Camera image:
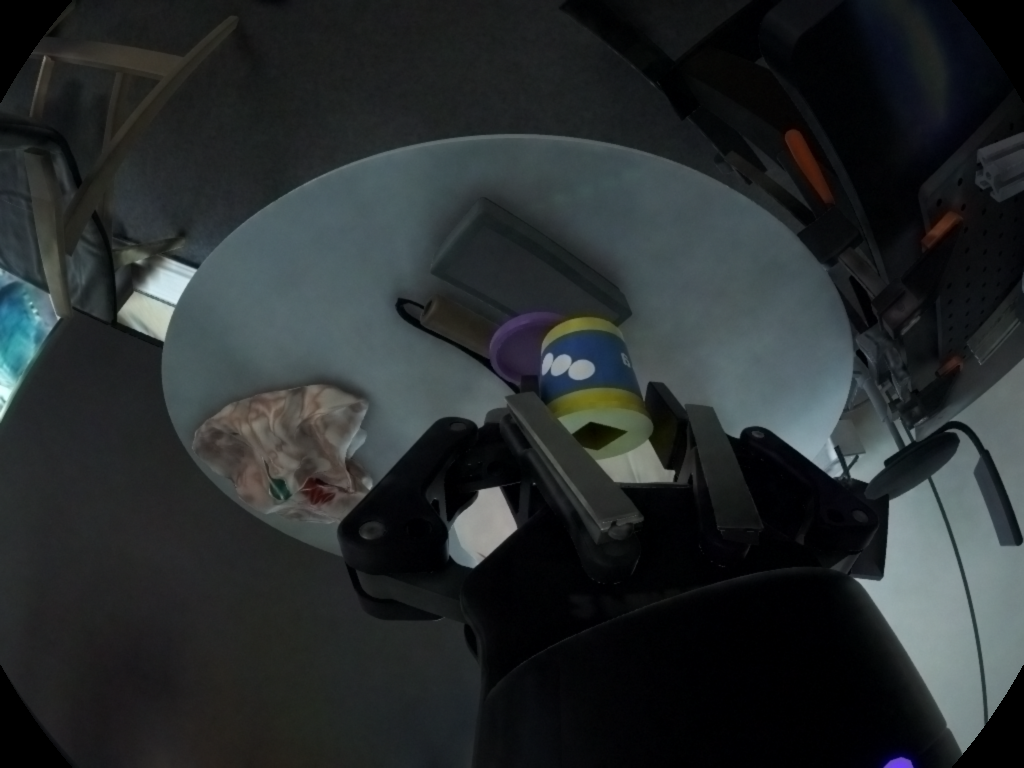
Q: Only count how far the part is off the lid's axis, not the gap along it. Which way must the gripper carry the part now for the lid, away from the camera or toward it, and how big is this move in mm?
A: Away from the camera, 19.9 mm.
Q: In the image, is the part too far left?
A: No
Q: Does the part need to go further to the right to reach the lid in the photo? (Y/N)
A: N
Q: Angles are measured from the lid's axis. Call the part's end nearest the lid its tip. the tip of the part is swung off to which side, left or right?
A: right
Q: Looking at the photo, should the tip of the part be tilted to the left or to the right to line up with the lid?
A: To the left.
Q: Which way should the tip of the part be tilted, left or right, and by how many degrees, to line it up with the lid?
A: Left, 3 degrees
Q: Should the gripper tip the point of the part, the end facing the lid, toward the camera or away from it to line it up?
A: Away from it
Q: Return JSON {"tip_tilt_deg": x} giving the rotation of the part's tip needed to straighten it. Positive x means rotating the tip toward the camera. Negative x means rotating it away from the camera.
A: {"tip_tilt_deg": -6}
